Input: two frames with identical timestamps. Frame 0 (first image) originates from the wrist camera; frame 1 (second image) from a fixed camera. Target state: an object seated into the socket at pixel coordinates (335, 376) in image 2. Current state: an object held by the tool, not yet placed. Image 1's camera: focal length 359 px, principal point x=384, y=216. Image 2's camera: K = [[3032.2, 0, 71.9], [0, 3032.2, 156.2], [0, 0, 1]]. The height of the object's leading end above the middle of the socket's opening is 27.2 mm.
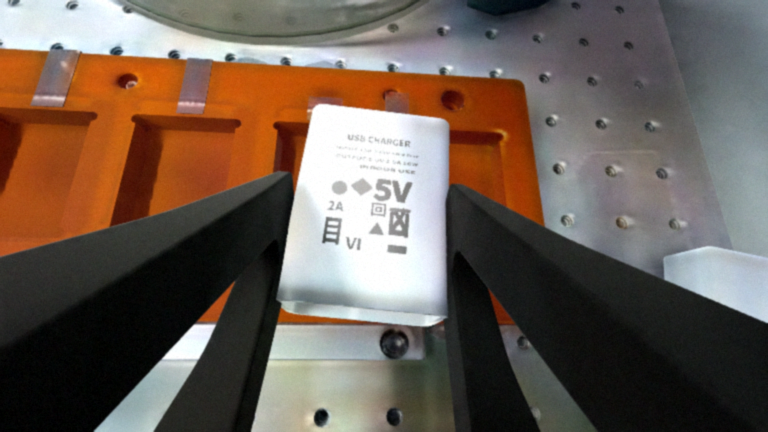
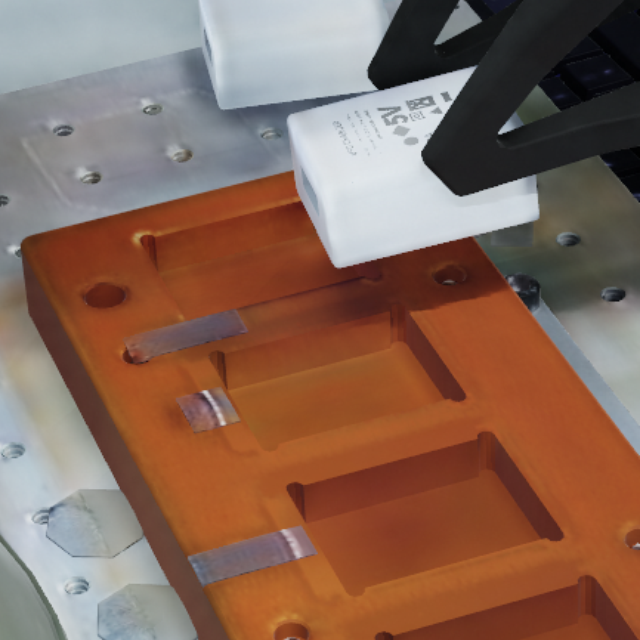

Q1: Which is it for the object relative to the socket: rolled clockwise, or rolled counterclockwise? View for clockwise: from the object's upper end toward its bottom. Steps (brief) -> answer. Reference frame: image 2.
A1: Across its bottom, its midline runs from x=315, y=232 to x=514, y=183
Matched to the socket, that would run from x=318, y=237 to x=511, y=179
So it's rolled about 5° clockwise
Answer: clockwise
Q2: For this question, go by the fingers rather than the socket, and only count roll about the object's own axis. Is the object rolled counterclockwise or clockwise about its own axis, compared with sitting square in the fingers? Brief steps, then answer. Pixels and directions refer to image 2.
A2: Across its bottom, its midline runs from x=315, y=232 to x=514, y=183
Square in the fingers, that would run from x=316, y=234 to x=513, y=181
So it's rolled about 2° clockwise
Answer: clockwise
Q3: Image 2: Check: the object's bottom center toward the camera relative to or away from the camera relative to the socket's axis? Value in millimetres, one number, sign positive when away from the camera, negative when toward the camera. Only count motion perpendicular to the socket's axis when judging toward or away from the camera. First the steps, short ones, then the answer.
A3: Image 2: bottom at x=415, y=208, socket at x=335, y=376
Image 1: bottom at x=368, y=232, socket at x=321, y=180
Let g be the gap along the axis, d the offset away from image 2's camera, and s the offset to the right in image 2
s ≈ 19.2 mm
In image 2 it looks 36.0 mm out along the axis: 0.8 g + 0.6 d - 0.01 s = 36.0
In image 1 it looks 9.7 mm across the axis (right is positive): 0.84 d - 0.54 s = 9.7
Solving: g = 27.3 mm, d = 23.9 mm
Answer: 23.9
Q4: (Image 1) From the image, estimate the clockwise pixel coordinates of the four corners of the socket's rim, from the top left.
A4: x=273, y=120, x=376, y=125, x=374, y=246, x=259, y=243
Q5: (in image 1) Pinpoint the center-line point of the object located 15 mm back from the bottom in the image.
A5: x=371, y=211
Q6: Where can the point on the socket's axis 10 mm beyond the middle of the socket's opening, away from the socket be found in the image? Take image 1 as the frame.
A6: x=319, y=168
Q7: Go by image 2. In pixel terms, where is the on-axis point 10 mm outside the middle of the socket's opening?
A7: x=333, y=339
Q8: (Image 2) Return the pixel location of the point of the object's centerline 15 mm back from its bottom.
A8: x=409, y=152
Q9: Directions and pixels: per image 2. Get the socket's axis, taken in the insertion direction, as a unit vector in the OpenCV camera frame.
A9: [0.09, 0.84, 0.54]
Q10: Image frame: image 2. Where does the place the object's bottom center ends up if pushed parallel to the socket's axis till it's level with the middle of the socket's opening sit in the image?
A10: x=419, y=308
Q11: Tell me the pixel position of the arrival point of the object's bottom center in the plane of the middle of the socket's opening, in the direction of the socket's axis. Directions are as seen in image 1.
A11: x=364, y=253
